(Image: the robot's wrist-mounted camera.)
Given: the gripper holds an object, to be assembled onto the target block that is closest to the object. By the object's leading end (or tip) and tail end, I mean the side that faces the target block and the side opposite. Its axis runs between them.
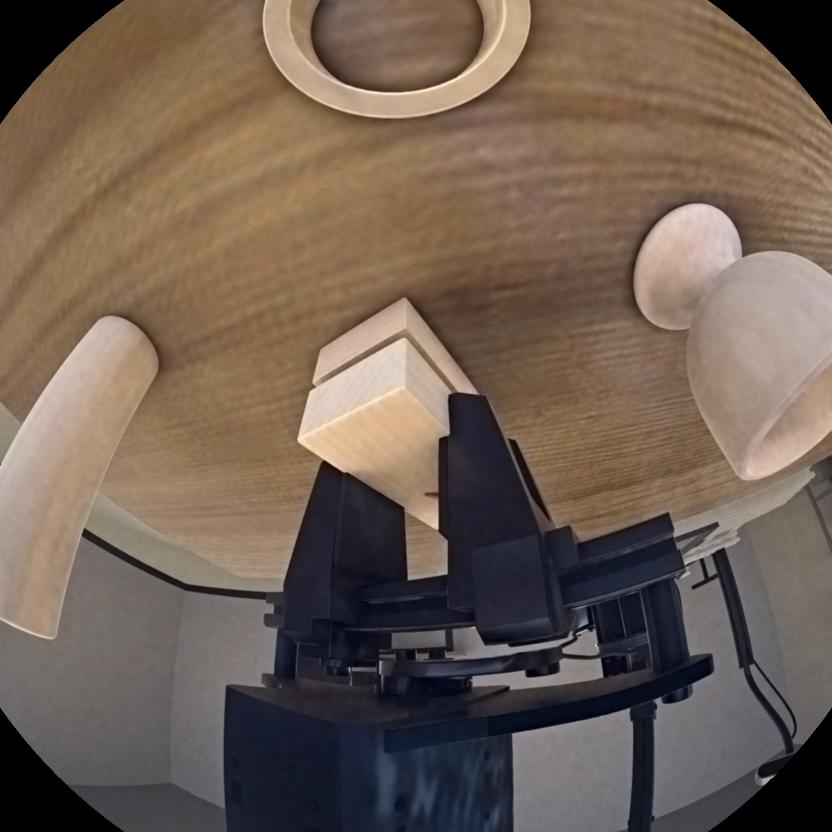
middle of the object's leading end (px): [423, 432]
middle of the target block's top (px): [421, 422]
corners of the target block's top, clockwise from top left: [310, 384], [406, 327], [507, 451], [431, 480]
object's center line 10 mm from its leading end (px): [424, 462]
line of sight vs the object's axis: 52°
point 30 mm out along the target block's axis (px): [427, 518]
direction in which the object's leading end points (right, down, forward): [-0.01, -0.76, 0.65]
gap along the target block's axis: 5.0 mm
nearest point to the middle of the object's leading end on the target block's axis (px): [422, 436]
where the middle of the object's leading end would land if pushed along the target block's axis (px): [422, 418]
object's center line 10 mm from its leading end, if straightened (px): [425, 462]
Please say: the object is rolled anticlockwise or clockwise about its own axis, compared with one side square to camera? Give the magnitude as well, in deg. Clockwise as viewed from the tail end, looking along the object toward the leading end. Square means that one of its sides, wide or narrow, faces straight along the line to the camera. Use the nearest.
32° anticlockwise
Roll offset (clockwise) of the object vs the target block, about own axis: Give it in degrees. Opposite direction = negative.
0
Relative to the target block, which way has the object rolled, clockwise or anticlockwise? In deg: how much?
0°
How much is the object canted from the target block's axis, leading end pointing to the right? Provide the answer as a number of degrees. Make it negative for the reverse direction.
1
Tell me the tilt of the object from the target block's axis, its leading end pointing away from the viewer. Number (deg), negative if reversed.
0
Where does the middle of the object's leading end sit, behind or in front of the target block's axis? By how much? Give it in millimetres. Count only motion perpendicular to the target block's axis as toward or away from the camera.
1.9 mm in front
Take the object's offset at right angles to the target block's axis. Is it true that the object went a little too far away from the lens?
No
